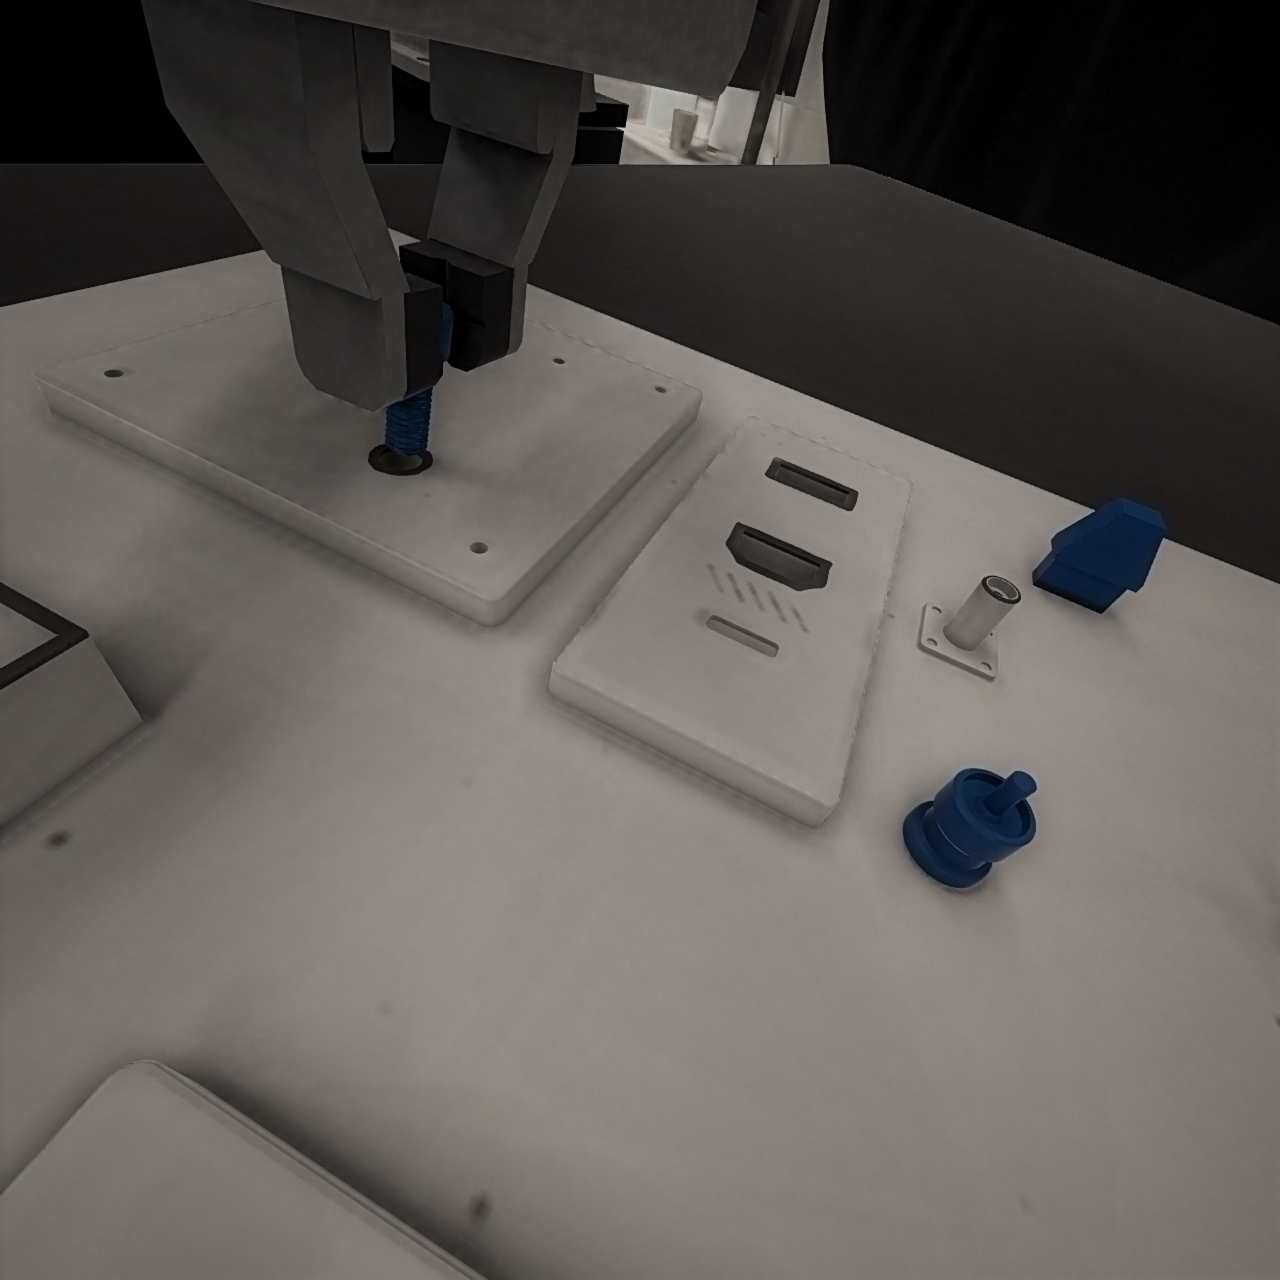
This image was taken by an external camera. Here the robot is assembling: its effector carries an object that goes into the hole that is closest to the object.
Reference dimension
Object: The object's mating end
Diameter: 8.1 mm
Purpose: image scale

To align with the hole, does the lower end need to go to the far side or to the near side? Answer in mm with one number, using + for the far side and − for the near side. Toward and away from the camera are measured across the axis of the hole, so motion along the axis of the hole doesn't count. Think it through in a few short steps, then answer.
Lower end at (406, 445), hole at (400, 458)
Gap along the axis ≈ 4.4 mm
Pushed straight in, it lands at (407, 464)
Its miss has a component of 5.7 px to the near side
Scale that way ≈ 2.68 px/mm
Offset = 5.7 / 2.68 = 2.1 mm
Answer: 2.1

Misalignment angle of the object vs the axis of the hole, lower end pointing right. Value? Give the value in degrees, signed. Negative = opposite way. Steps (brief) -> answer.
Lower end at (406, 445)
10 mm back along its center line: (409, 400)
If it were straight, that would be at (403, 399)
The difference has a component of 6.1 px right
At about 5.5 px/mm, that's 6.1 / 5.5 = 1.1 mm
Its upper end leans asin(1.1 / 10) = 6° that way, so its lower end points left
Answer: -6

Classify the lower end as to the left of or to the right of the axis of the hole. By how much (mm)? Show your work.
Lower end at (406, 445), hole at (400, 458)
Gap along the axis ≈ 4.4 mm
Pushed straight in, it lands at (407, 464)
Its miss has a component of 6.4 px right
Scale that way ≈ 5.06 px/mm
Offset = 6.4 / 5.06 = 1.3 mm
Answer: right, 1.3 mm

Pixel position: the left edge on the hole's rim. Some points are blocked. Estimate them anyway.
(378, 457)

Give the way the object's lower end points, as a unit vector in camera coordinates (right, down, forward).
[-0.31, 0.66, 0.68]

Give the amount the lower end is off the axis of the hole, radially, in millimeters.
2.5 mm
